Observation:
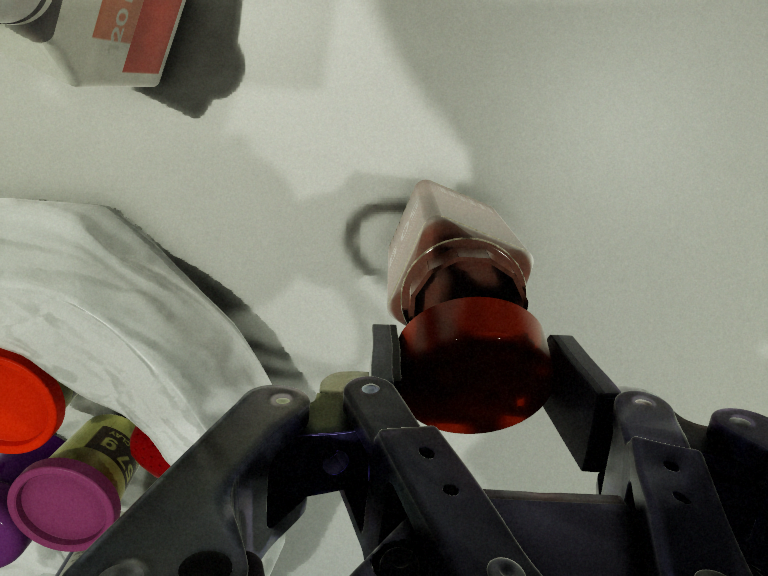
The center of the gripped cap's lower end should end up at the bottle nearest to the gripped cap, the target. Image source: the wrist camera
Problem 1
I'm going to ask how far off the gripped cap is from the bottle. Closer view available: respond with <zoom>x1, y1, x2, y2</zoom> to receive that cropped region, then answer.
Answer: <zoom>370, 240, 620, 490</zoom>
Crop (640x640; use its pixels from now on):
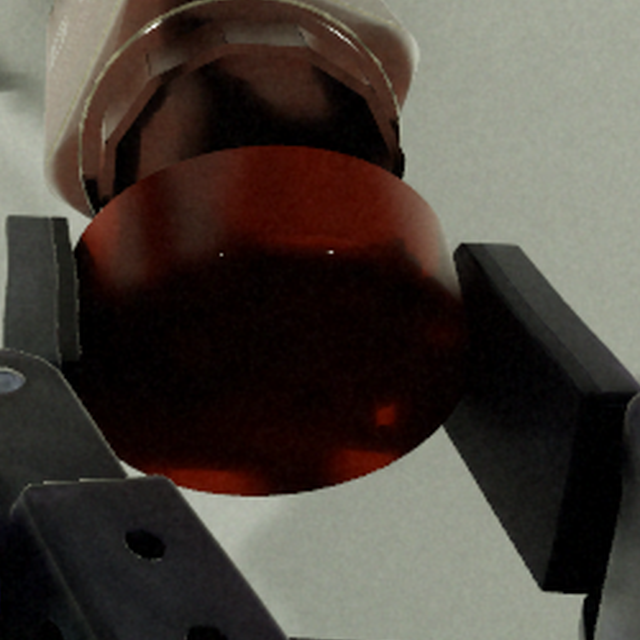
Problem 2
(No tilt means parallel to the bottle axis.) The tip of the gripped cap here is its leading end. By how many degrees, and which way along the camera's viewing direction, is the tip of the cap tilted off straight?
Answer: 20° toward the camera
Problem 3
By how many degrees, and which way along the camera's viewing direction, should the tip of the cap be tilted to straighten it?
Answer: 20° away from the camera
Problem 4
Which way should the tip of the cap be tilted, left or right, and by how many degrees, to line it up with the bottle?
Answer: Left, 6 degrees
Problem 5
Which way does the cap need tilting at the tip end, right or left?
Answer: Left
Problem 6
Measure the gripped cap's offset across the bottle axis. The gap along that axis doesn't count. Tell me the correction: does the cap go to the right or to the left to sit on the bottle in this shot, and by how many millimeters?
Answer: To the right, 3 millimeters
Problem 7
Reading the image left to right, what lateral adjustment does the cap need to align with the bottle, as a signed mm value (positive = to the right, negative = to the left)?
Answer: +3 mm
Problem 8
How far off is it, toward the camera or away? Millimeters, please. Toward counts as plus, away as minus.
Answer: -5 mm
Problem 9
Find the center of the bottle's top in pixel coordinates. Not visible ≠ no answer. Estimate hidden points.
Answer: (251, 188)
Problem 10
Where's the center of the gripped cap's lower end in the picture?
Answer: (256, 285)
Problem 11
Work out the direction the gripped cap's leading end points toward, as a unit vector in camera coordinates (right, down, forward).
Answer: [0.01, -0.65, 0.76]
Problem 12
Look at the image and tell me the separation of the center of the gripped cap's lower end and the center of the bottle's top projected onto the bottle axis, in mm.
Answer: 15 mm
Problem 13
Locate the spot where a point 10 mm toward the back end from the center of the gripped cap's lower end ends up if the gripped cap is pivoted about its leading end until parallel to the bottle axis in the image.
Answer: (268, 327)
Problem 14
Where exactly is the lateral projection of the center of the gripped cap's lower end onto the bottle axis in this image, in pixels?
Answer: (268, 240)
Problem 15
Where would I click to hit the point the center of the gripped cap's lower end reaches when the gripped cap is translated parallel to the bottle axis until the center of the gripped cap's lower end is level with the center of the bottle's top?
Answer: (240, 230)
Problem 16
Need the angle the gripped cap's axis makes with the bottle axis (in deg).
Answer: 21°
